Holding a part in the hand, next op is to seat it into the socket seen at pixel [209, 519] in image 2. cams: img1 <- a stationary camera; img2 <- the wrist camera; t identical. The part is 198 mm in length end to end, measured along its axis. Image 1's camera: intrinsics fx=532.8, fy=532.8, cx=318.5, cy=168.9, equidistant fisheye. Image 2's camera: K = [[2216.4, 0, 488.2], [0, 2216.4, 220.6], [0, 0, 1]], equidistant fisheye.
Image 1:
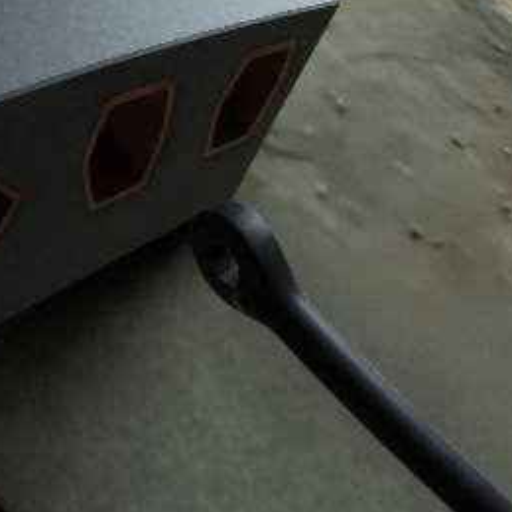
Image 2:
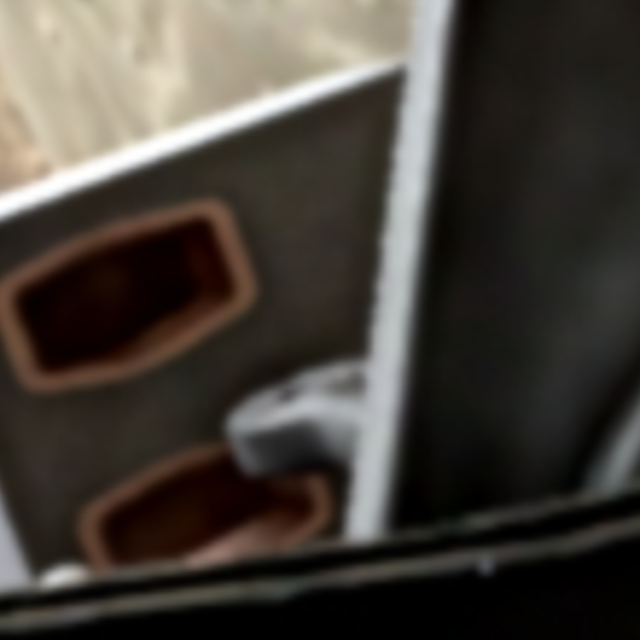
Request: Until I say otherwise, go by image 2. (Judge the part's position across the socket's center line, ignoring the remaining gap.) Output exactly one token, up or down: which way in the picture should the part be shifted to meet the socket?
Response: down
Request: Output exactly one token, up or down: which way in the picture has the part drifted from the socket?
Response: up
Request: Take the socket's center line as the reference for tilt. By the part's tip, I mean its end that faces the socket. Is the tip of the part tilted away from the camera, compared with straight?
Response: Yes
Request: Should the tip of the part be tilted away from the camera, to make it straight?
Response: No
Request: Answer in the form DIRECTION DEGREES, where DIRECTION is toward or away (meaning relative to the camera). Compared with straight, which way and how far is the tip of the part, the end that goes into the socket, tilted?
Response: away 3
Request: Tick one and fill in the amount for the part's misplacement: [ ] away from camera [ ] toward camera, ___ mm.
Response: Away from camera, 2.8 mm
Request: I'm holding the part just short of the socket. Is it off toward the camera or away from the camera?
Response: It's off away from the camera.
